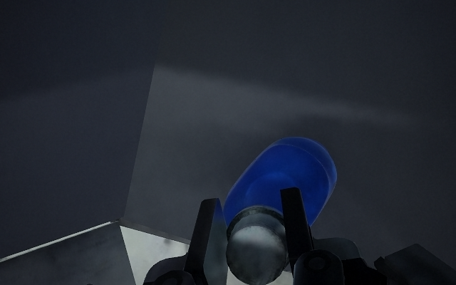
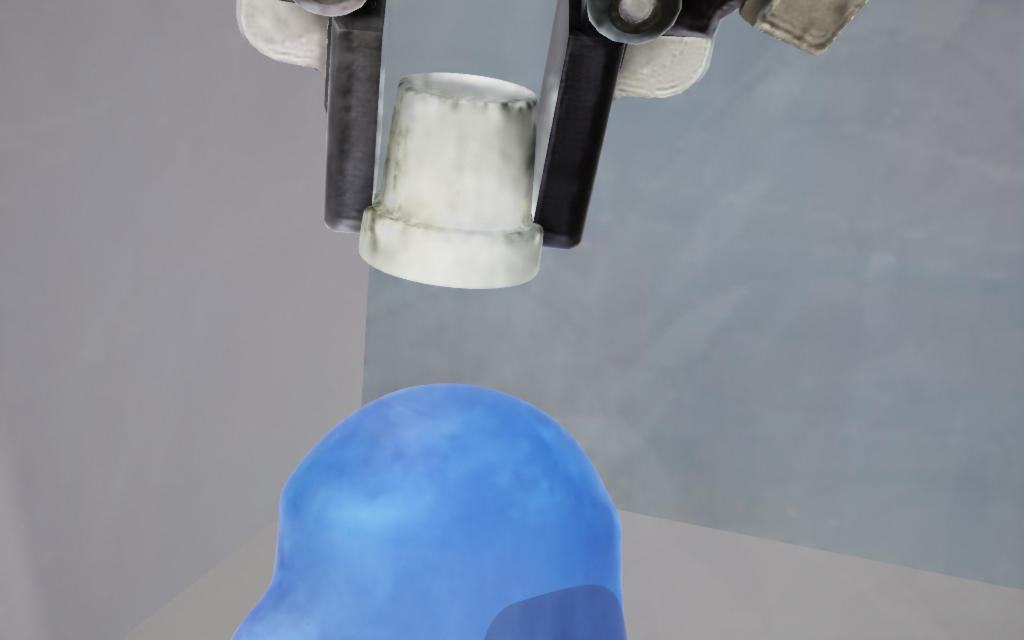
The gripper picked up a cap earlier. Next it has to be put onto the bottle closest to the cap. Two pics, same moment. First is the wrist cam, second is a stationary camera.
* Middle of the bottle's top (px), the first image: (266, 211)
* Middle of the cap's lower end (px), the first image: (260, 238)
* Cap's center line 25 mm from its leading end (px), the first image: (255, 256)
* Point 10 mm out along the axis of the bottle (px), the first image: (263, 214)
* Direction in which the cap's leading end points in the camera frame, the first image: [0.14, 0.00, 0.99]
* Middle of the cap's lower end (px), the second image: (448, 261)
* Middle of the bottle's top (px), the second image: (446, 392)
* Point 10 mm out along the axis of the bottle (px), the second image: (450, 327)
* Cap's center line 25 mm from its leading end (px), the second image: (469, 86)
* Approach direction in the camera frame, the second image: [-0.07, 0.96, 0.28]
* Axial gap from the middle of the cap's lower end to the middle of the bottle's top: 22 mm
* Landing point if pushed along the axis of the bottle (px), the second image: (439, 408)
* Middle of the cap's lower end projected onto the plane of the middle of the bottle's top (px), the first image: (267, 227)
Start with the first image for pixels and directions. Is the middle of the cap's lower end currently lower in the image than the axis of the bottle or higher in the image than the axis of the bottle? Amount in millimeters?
Lower, 7 mm
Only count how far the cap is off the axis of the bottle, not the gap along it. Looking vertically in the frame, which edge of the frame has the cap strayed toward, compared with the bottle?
The bottom edge
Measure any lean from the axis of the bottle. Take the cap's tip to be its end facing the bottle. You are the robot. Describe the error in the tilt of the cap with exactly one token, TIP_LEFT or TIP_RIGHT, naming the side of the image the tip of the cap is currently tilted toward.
TIP_LEFT
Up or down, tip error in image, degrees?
Up 2°
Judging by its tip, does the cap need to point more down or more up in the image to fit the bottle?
down
